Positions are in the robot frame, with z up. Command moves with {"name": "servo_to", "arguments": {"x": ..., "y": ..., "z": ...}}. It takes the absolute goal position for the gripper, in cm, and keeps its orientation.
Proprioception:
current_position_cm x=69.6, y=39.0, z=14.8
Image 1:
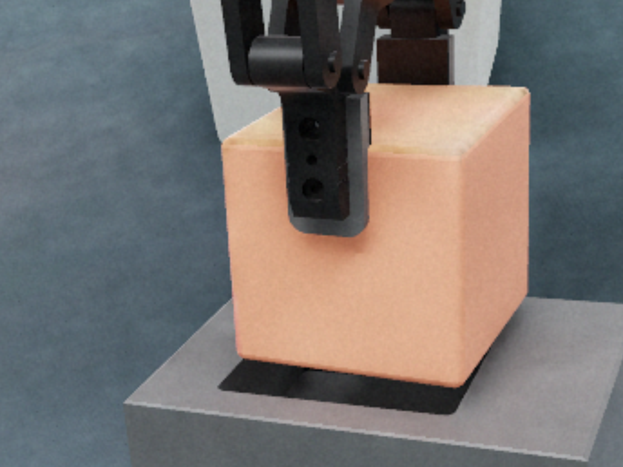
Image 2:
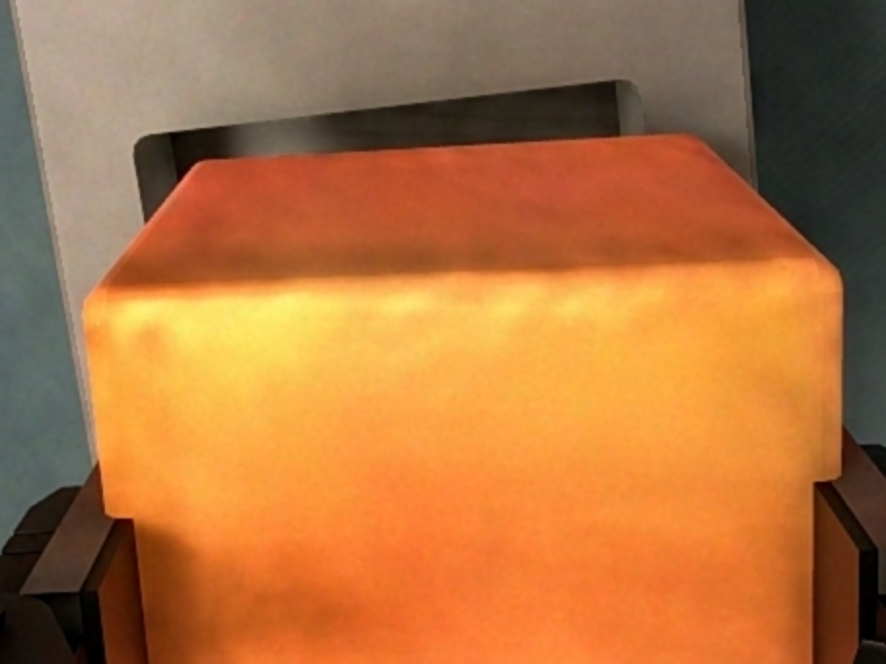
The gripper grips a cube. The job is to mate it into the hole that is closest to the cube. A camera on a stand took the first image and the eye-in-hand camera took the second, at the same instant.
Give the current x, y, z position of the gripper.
x=69.6, y=39.0, z=14.8
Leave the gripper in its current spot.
{"name": "servo_to", "arguments": {"x": 69.6, "y": 39.0, "z": 14.8}}
